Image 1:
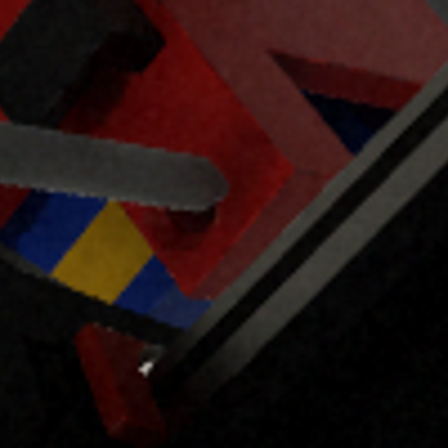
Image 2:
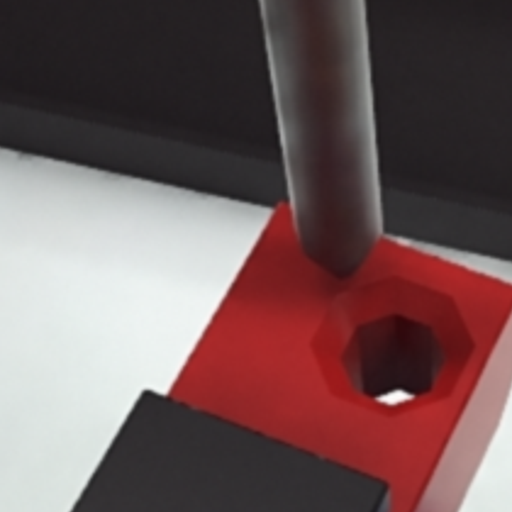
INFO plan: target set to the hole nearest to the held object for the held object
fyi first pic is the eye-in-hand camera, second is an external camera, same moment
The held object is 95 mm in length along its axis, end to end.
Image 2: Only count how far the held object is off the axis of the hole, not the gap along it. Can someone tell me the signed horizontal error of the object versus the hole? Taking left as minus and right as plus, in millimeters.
-3.2 mm
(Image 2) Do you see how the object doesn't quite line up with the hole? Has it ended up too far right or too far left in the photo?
It's ended up too far left.
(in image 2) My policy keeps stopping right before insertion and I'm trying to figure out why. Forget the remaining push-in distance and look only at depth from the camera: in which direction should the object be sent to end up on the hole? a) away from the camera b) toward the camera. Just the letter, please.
b
